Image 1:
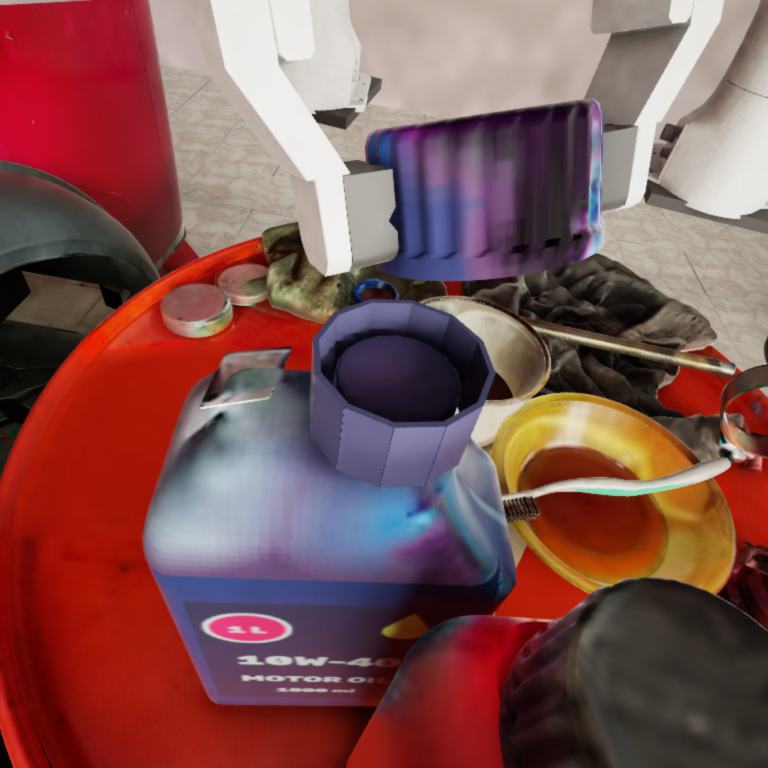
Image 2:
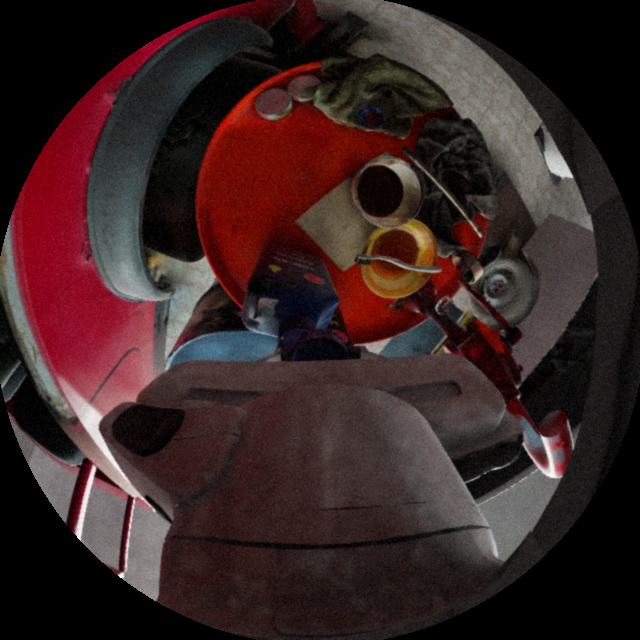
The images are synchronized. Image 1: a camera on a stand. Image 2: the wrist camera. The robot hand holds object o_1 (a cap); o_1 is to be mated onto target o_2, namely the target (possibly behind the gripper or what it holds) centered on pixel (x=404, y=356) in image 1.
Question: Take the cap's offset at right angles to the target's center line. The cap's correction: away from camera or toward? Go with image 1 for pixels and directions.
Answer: Toward the camera.
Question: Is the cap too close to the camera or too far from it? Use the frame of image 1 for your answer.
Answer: Too far
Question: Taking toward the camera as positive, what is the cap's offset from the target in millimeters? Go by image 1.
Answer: -17 mm
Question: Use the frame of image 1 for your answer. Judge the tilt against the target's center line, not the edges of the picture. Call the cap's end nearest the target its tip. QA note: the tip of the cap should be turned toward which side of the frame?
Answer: Left
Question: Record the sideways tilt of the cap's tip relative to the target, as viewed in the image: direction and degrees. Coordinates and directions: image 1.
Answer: Right, 19°
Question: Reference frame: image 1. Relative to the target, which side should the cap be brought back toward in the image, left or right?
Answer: Left
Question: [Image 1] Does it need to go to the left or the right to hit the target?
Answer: left
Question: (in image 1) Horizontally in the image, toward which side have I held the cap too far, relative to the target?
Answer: The right.
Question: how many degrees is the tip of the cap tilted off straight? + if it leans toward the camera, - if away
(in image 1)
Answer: +17°
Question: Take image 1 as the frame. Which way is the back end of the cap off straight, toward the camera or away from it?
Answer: Away from the camera, by 17°.
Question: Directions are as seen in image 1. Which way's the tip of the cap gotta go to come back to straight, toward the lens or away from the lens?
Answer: Away
